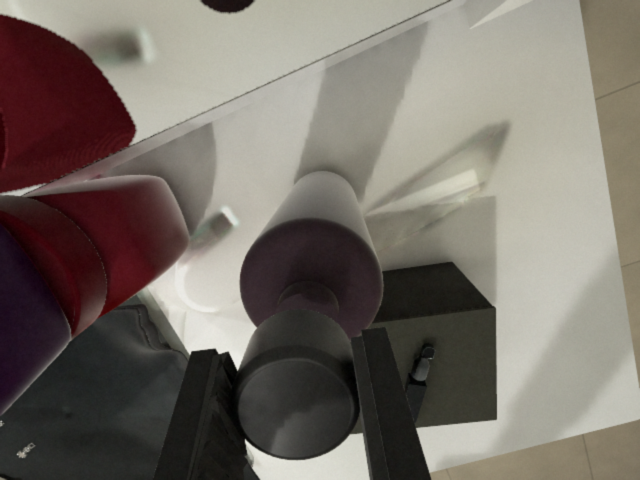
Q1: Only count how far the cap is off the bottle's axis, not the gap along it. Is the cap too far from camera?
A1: No

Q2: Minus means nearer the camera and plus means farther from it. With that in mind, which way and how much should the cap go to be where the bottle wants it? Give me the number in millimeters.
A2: +3.1 mm

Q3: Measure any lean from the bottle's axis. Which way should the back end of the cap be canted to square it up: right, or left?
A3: It should be canted left.

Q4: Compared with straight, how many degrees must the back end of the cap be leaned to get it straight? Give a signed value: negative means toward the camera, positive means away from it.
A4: +5°

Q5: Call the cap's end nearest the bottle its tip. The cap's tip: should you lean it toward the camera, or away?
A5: toward

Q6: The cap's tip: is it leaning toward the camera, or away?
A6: away
